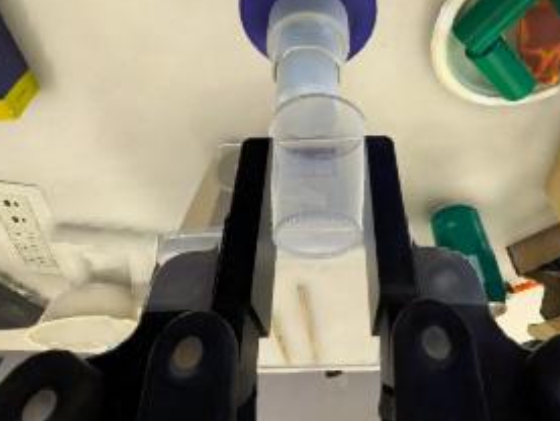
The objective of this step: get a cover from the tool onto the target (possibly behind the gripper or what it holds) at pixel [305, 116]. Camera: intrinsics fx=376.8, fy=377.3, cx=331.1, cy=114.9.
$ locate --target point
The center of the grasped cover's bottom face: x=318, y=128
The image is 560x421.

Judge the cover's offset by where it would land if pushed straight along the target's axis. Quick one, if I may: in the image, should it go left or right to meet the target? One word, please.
left
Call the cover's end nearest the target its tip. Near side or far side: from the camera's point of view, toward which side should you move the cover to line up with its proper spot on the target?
Near side
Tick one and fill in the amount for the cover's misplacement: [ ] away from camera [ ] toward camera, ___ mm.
Away from camera, 3 mm
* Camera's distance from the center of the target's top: 10.0 cm
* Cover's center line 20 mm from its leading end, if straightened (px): x=318, y=192
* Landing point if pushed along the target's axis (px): x=318, y=123
